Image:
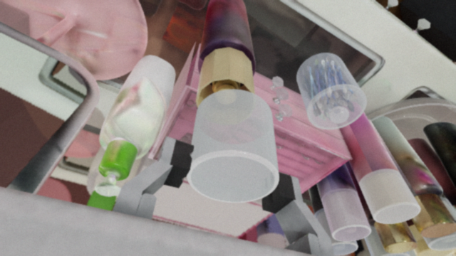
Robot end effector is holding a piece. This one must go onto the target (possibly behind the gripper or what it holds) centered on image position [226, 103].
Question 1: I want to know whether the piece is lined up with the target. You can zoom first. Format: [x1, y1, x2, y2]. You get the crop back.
[180, 0, 370, 190]
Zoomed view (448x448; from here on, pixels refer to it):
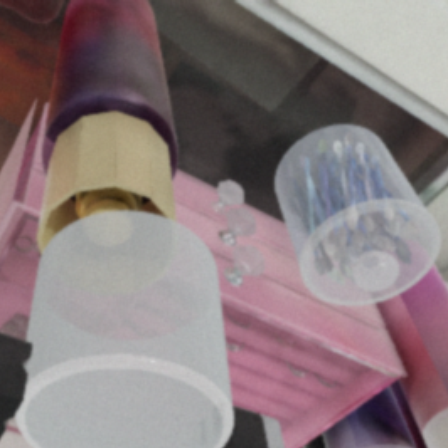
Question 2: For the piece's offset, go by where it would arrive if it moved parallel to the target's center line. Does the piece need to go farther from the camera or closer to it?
Farther from the camera, by 3.0 mm.
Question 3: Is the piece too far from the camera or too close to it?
Too close to the camera, by 3.0 mm.
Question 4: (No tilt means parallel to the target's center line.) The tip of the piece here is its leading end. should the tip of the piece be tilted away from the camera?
yes
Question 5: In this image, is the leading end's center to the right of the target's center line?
yes
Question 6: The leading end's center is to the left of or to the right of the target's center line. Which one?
right
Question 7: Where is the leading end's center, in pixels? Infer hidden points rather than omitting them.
[127, 281]
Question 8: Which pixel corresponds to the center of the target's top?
[108, 244]
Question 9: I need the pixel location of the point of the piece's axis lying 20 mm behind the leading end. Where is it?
[124, 337]
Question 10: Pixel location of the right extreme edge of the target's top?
[180, 244]
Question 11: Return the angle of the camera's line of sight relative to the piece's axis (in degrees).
44
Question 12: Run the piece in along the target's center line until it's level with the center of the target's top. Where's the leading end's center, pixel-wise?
[127, 236]
